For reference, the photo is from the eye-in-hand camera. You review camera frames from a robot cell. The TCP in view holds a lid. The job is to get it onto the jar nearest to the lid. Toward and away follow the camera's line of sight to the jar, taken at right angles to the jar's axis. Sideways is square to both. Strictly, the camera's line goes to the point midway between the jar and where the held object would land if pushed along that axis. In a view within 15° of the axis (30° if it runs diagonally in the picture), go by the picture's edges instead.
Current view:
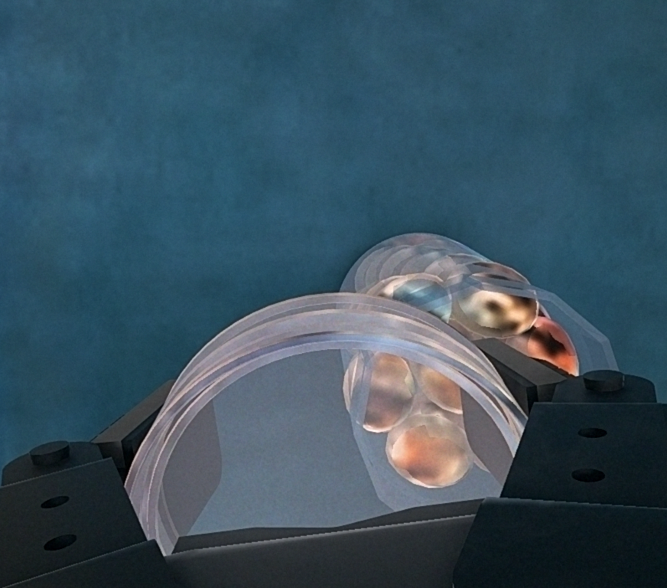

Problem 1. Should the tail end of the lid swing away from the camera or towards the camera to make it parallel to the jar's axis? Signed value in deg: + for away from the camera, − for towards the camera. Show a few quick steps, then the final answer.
If it were straight, the lid would be seen about 23° from end-on
It's seen about 29° from end-on
Its tail end leans 29 - 23 = 6° away from the camera, so its leading end points towards the camera
Answer: -6
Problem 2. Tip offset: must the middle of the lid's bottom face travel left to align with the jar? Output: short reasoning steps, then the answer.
Leading end at [339, 471], jar at [492, 419]
Gap along the axis ≈ 17.9 mm
Pushed straight on, it lands at [334, 430]
Its miss has a component of 147.4 px left
Scale that way ≈ 5.67 px/mm
Offset = 147.4 / 5.67 = 26.0 mm
Answer: no
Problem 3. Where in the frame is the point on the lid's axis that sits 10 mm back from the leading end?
[342, 508]
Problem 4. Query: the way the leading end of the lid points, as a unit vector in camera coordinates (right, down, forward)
[-0.03, -0.24, 0.97]
